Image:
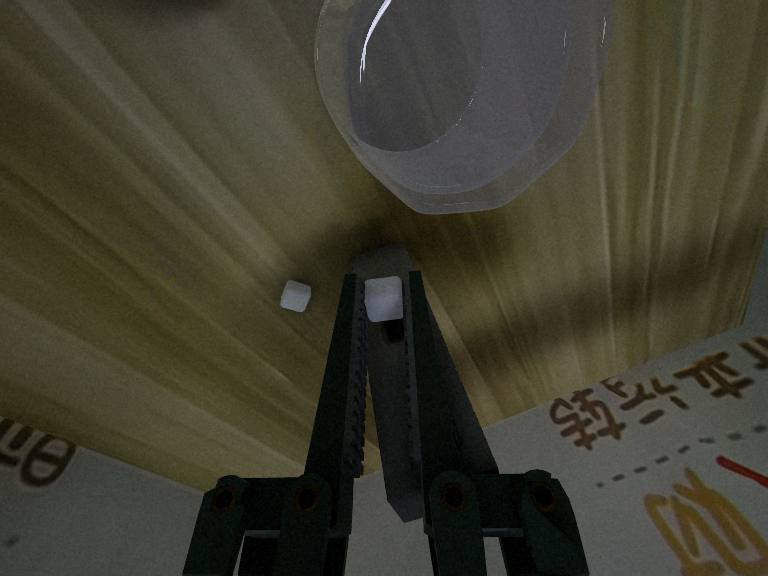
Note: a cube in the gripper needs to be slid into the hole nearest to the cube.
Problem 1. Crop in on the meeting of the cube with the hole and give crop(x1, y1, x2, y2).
crop(330, 270, 430, 370)
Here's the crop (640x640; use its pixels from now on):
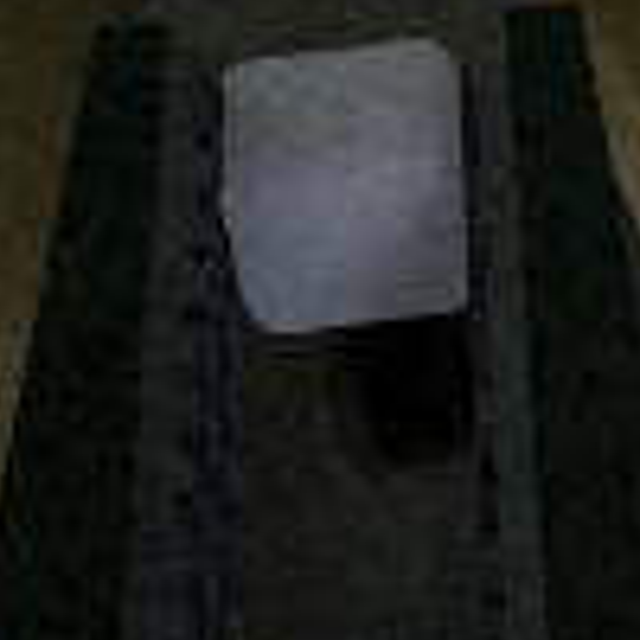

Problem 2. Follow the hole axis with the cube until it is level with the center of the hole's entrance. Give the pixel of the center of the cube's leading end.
[407, 387]

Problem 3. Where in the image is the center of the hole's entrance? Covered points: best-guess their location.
[469, 357]

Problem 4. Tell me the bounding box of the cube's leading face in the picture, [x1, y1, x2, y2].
[249, 190, 481, 345]

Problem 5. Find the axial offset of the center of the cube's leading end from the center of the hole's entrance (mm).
12.6 mm

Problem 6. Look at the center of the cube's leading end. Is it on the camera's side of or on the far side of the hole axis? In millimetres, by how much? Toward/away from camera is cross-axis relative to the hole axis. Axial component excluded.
Camera's side, 0.8 mm

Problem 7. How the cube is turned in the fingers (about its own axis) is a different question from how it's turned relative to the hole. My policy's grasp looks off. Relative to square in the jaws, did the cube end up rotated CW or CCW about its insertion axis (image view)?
CCW

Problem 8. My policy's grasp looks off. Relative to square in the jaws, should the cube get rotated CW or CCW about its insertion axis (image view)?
CW

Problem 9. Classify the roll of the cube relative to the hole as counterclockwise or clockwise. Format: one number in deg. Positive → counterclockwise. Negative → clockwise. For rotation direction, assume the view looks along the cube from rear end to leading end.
-5

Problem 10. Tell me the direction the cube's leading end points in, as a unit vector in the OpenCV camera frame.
[0.12, 0.69, 0.71]

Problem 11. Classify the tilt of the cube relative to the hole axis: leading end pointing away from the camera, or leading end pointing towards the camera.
Away

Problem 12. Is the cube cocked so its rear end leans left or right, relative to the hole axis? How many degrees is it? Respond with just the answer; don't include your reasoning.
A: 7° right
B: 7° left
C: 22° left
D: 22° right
A

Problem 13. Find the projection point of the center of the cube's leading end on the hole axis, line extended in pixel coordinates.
[428, 235]

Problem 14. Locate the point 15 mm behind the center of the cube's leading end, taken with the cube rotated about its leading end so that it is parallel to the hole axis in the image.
[304, 104]
